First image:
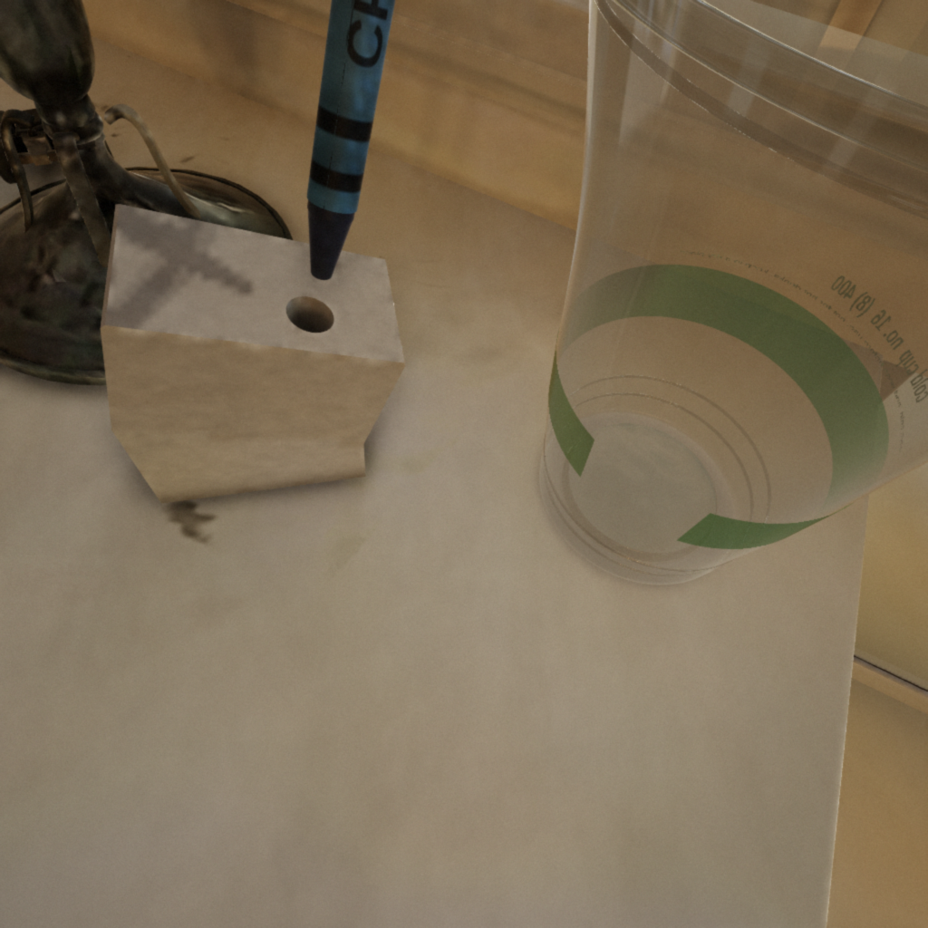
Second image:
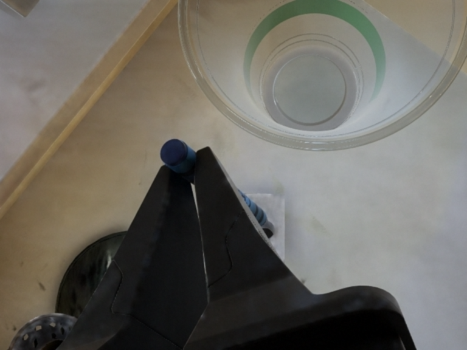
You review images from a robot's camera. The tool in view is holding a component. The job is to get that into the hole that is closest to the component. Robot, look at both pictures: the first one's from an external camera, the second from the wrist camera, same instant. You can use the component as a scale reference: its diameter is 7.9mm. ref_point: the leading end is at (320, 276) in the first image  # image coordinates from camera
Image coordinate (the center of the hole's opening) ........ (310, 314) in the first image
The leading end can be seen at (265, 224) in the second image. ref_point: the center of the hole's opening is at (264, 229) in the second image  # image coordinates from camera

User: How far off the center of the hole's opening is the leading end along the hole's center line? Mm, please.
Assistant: 10 mm

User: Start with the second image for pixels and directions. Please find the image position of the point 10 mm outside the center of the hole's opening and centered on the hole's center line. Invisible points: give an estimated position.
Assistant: (265, 223)

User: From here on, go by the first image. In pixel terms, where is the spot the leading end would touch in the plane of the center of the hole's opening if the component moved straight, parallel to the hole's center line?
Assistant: (309, 315)

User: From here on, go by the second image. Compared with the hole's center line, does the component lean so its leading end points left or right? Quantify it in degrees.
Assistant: Right, 18°

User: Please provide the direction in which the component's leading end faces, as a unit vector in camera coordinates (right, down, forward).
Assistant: [0.36, 0.32, 0.88]

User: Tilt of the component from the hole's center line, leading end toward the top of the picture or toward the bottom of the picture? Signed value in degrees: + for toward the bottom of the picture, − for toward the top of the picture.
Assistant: -2

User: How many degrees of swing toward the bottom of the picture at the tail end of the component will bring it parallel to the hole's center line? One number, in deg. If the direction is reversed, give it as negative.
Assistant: -2

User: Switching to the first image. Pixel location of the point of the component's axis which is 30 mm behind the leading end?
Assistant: (352, 75)

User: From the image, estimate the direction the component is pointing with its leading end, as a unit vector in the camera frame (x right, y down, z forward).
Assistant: [-0.30, 0.73, 0.61]

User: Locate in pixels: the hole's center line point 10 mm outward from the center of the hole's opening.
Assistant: (322, 273)

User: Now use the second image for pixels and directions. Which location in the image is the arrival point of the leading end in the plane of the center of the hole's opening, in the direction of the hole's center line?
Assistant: (265, 230)

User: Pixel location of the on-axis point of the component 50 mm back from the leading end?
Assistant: (222, 190)

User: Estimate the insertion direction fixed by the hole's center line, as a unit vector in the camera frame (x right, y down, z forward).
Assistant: [0.06, 0.37, 0.93]

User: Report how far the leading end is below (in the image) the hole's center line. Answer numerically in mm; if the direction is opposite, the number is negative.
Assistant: 0
